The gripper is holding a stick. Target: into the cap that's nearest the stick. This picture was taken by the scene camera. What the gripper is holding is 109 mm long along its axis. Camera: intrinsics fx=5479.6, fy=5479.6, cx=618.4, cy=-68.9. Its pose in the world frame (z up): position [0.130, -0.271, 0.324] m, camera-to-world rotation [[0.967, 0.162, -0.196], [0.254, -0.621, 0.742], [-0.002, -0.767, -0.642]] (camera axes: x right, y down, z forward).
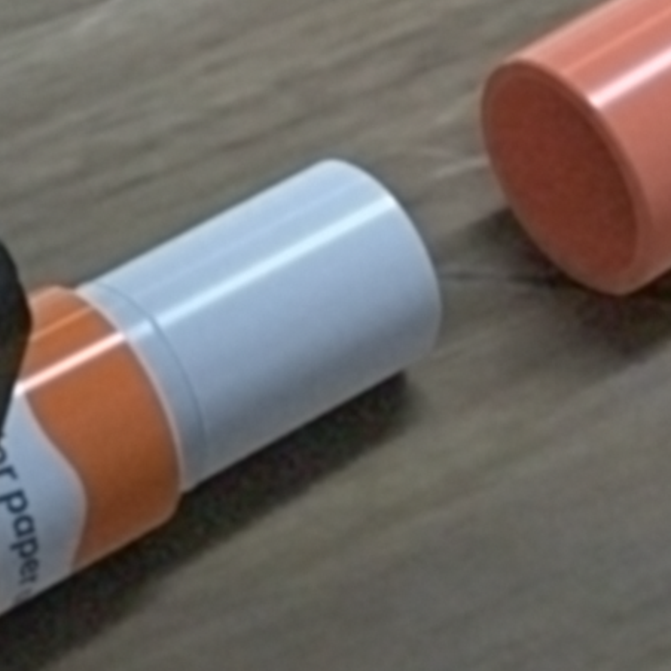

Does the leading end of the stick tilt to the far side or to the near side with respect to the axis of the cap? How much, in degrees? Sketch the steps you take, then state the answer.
If it were straight, the stick would be seen about 64° from end-on
It's seen about 61° from end-on
Its tail end leans 64 - 61 = 3° to the near side, so its leading end points to the far side
Answer: Far side, 3 degrees

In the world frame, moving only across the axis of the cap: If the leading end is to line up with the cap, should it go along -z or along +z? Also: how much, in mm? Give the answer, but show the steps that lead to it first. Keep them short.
Move toward the bottom of the picture ≈ 2.6 mm, along [0.64, -0.43, -0.64]
Move to the far side ≈ -5.0 mm, along [-0.53, 0.36, -0.77]
z: 2.6 × -0.64 + -5.0 × -0.77 = 2.2 mm
Answer: +z, 2.2 mm

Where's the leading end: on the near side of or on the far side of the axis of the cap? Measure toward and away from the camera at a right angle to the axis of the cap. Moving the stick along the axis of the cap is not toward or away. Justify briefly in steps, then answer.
Leading end at [371, 259], cap at [563, 178]
Gap along the axis ≈ 19.4 mm
Pushed straight in, it lands at [528, 167]
Its miss has a component of 24.9 px to the far side
Scale that way ≈ 4.99 px/mm
Offset = 24.9 / 4.99 = 5.0 mm
Answer: Far side

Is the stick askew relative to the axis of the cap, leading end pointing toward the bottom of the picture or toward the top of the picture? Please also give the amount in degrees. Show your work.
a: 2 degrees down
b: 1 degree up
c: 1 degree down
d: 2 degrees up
Leading end at [371, 259]
30 mm back along its center line: [116, 397]
If it were straight, that would be at [116, 410]
The difference has a component of 11.5 px toward the top of the picture
At about 10.99 px/mm, that's 11.5 / 10.99 = 1.0 mm
Its tail end leans asin(1.0 / 30) = 2° that way, so its leading end points toward the bottom of the picture
Answer: a

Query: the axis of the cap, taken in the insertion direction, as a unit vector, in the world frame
[0.56, 0.83, 0.00]

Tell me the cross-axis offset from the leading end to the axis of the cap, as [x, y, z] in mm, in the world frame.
[4.3, -2.9, 2.2]

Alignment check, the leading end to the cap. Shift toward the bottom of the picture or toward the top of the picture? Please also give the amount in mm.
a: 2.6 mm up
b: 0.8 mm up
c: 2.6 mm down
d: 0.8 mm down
c

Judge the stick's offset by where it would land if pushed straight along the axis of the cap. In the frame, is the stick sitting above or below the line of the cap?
Above
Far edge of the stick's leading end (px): [326, 286]
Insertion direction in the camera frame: [0.75, -0.43, 0.50]
